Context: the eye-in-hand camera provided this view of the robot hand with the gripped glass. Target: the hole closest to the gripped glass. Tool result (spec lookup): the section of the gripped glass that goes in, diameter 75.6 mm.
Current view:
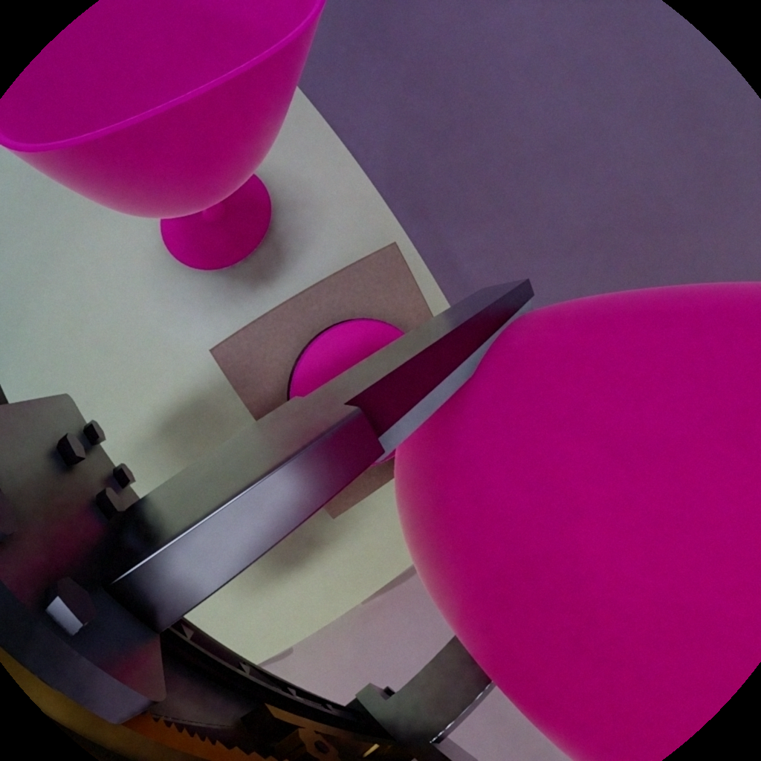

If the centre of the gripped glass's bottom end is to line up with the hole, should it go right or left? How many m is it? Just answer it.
0.000 m

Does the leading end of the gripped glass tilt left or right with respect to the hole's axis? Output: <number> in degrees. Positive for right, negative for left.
-4.6

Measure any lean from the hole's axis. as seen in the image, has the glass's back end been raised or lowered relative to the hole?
it's been raised.

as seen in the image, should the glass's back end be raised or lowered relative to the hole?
it should be lowered.

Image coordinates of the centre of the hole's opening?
[362, 394]

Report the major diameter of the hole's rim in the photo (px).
148

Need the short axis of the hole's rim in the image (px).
138

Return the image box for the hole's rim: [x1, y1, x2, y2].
[287, 318, 429, 463]

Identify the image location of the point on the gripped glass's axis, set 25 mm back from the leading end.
[386, 405]

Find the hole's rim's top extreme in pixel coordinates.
[362, 318]

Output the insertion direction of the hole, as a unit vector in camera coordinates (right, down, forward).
[-0.35, -0.17, 0.92]

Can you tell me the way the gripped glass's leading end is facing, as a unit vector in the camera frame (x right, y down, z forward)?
[-0.42, -0.12, 0.90]

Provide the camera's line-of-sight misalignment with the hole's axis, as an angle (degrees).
21.3

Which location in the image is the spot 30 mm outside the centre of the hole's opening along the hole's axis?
[383, 409]

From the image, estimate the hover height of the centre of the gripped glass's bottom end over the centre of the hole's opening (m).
0.003

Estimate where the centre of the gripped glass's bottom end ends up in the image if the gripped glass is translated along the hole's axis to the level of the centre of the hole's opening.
[363, 394]

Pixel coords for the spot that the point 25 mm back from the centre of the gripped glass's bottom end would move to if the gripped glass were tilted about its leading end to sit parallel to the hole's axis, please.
[382, 408]

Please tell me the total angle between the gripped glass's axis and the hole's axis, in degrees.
5.2
